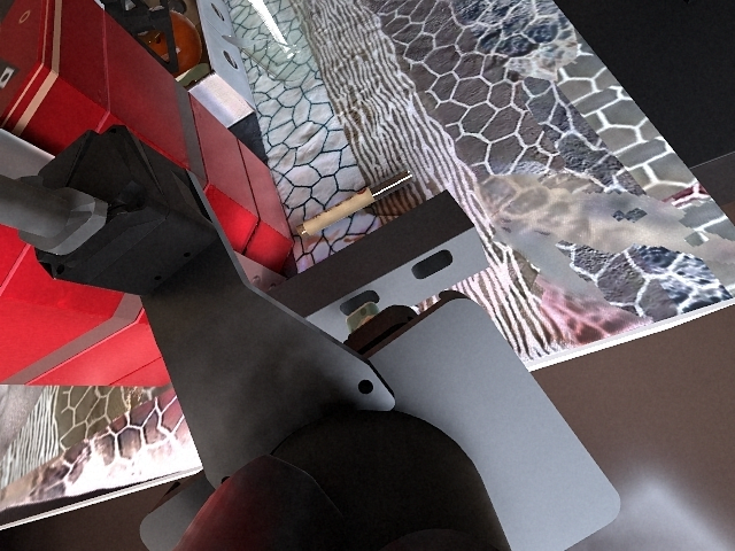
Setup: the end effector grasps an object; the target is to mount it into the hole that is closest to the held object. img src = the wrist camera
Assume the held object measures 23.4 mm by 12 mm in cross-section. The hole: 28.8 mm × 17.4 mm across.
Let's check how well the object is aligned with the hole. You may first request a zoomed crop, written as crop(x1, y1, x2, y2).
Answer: crop(290, 260, 410, 380)
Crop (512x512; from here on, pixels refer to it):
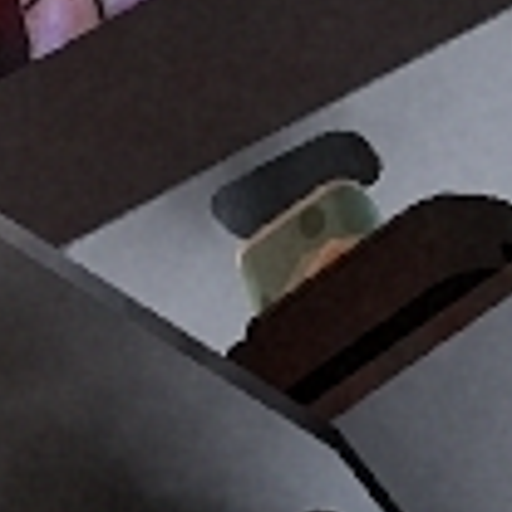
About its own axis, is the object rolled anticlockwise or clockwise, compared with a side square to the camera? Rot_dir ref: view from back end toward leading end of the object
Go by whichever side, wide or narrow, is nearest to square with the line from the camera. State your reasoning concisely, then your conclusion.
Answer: Across its leading end, its midline runs from (246, 274) to (365, 188)
Square to the camera, that would run from (235, 258) to (375, 204)
So it's rolled about 19° anticlockwise
Final answer: Anticlockwise
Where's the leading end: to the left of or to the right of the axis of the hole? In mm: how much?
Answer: Left, 0.6 mm
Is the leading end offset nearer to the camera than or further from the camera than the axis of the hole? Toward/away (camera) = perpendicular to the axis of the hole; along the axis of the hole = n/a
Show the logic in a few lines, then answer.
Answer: Leading end at (305, 231), hole at (296, 187)
Gap along the axis ≈ 13.6 mm
Pushed straight in, it lands at (288, 168)
Its miss has a component of 19.7 px nearer to the camera
Scale that way ≈ 3.97 px/mm
Offset = 19.7 / 3.97 = 5.0 mm
Final answer: Nearer
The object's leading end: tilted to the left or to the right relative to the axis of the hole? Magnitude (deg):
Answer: Left, 4°
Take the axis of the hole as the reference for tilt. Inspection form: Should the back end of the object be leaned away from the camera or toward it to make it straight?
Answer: The back end should be leaned 12° away from the camera.
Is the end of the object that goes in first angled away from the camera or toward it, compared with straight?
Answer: away
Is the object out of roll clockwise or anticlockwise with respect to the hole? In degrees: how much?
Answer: Anticlockwise, 4°
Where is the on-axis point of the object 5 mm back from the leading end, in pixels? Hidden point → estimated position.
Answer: (312, 250)
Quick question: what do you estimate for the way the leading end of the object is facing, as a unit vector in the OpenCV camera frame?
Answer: [-0.24, -0.51, 0.83]
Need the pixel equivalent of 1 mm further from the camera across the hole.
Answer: 3.9
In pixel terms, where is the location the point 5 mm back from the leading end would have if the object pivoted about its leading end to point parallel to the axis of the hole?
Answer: (312, 255)
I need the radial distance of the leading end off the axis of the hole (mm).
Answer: 5.0 mm
